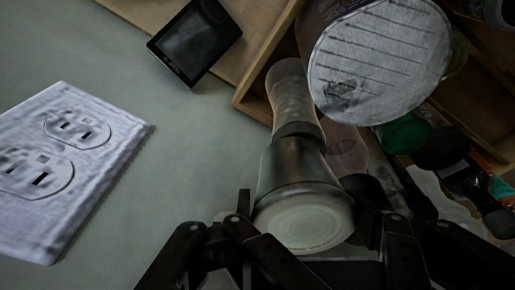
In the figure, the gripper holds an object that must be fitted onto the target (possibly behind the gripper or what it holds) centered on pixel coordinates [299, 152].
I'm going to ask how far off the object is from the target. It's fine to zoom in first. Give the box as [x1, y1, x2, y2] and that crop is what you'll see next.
[210, 140, 360, 290]
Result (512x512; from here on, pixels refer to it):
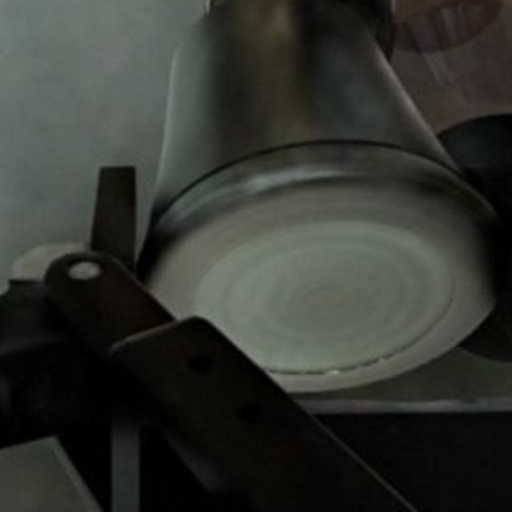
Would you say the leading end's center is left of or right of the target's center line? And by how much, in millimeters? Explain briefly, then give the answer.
Leading end at (273, 71), target at (303, 44)
Gap along the axis ≈ 8.4 mm
Pushed straight on, it lands at (271, 48)
Its miss has a component of 32.1 px left
Scale that way ≈ 4.2 px/mm
Offset = 32.1 / 4.2 = 7.6 mm
Final answer: Left, 7.6 mm
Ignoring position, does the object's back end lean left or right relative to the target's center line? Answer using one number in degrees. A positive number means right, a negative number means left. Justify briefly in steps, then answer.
Leading end at (273, 71)
50 mm back along its center line: (310, 249)
If it were straight, that would be at (286, 252)
The difference has a component of 24.2 px right
At about 5.49 px/mm, that's 24.2 / 5.49 = 4.4 mm
Its back end leans asin(4.4 / 50) = 5° that way, so its leading end points left
Final answer: 5
